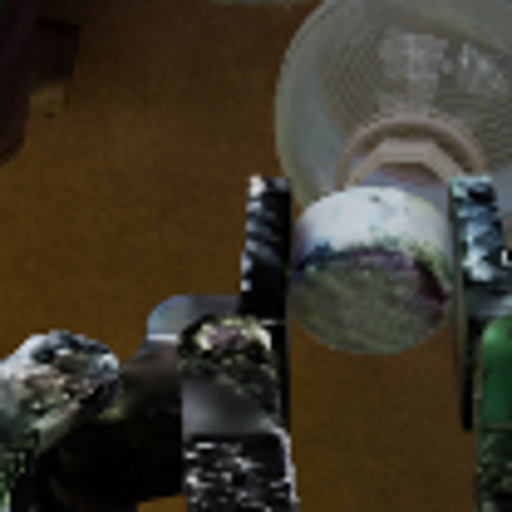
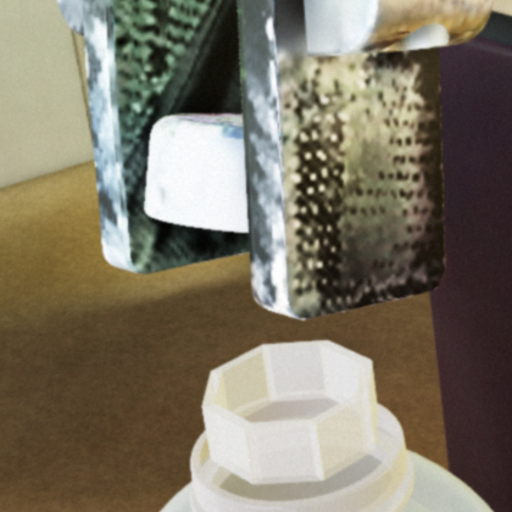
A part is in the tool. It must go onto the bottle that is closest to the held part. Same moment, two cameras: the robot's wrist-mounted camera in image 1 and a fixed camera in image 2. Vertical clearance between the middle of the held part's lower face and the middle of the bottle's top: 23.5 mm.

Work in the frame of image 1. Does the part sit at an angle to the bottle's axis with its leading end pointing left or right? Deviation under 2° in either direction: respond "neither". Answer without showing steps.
Left

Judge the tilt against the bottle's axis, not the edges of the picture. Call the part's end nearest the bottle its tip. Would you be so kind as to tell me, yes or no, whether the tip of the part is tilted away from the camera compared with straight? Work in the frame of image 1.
No

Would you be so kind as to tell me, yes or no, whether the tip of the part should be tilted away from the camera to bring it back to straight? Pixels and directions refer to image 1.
Yes

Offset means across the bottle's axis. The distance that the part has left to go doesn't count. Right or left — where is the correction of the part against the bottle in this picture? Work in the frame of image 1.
Right

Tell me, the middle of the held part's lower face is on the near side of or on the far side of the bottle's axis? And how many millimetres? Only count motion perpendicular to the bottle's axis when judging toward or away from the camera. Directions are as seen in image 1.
Near side, 1.2 mm

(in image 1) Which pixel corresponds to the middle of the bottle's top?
(404, 209)

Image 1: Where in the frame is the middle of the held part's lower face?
(372, 252)

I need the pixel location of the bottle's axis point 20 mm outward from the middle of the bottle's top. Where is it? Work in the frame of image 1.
(392, 255)

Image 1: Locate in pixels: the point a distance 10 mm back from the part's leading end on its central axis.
(373, 297)

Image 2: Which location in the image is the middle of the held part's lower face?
(263, 219)

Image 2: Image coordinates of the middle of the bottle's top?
(287, 382)

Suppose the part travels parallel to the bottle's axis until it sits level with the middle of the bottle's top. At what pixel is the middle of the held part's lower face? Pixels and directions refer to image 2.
(289, 396)

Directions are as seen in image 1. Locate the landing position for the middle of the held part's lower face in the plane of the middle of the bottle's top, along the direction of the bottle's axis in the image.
(388, 198)

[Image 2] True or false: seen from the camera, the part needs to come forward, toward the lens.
False

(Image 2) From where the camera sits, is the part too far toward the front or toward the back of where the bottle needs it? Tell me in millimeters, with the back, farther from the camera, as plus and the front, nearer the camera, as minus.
-3.4 mm

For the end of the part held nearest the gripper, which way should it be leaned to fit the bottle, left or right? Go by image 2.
left

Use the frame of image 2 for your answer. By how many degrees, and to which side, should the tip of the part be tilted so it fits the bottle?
12° to the right
